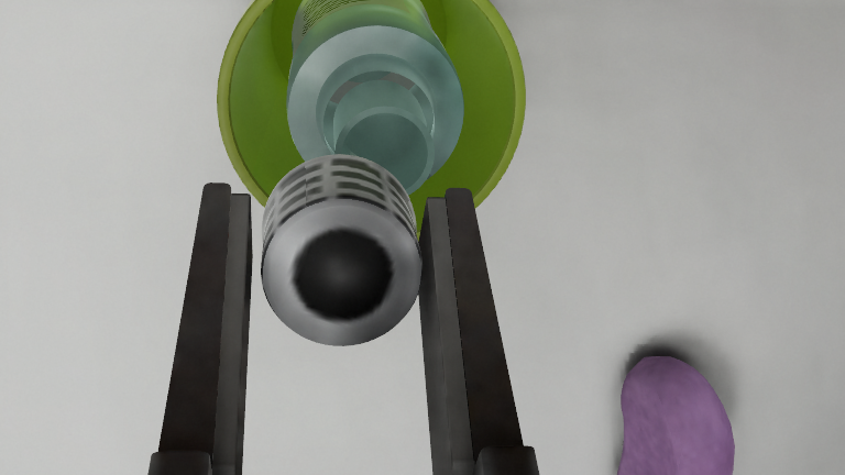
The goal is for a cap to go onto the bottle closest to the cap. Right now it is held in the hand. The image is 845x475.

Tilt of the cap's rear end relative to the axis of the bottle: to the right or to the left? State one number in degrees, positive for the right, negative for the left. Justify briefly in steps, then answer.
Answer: Leading end at (339, 228)
20 mm back along its center line: (342, 268)
If it were straight, that would be at (342, 276)
The difference has a component of 1.2 px to the right
At about 6.27 px/mm, that's 1.2 / 6.27 = 0.2 mm
Its rear end leans asin(0.2 / 20) = 1° that way, so its leading end points to the left
=> 1

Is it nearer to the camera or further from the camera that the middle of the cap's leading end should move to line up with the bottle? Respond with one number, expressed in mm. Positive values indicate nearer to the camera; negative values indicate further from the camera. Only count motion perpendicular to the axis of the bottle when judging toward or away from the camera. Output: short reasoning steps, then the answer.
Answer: Leading end at (339, 228), bottle at (384, 154)
Gap along the axis ≈ 23.5 mm
Pushed straight on, it lands at (336, 183)
Its miss has a component of 22.1 px further from the camera
Scale that way ≈ 4.72 px/mm
Offset = 22.1 / 4.72 = 4.7 mm
=> 4.7

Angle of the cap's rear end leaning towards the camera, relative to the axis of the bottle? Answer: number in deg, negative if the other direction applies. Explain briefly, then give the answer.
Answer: Leading end at (339, 228)
20 mm back along its center line: (342, 268)
If it were straight, that would be at (342, 276)
The difference has a component of 8.3 px nearer to the camera
At about 5.65 px/mm, that's 8.3 / 5.65 = 1.5 mm
Its rear end leans asin(1.5 / 20) = 4° that way, so its leading end points further from the camera
=> 4
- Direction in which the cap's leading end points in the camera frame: [-0.10, -0.32, 0.94]
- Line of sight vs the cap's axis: 19°
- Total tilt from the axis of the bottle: 4°
